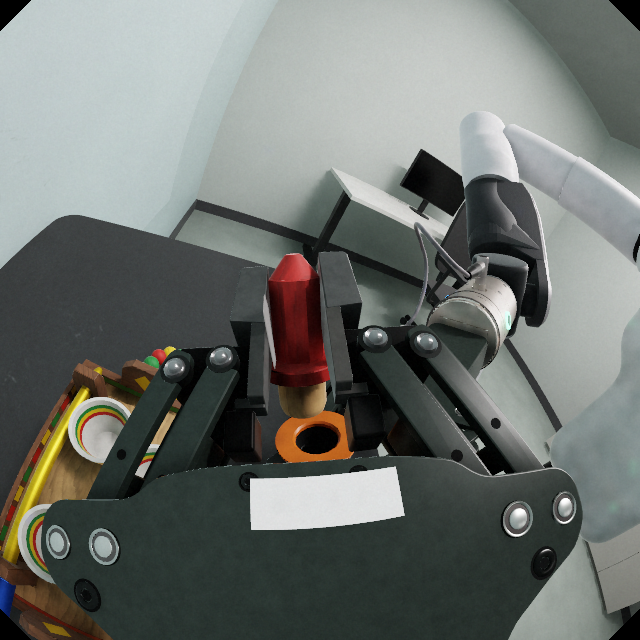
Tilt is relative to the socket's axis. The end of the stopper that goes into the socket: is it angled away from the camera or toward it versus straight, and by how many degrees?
Toward the camera, 5.8°
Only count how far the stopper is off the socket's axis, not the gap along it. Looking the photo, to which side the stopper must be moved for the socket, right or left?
Right
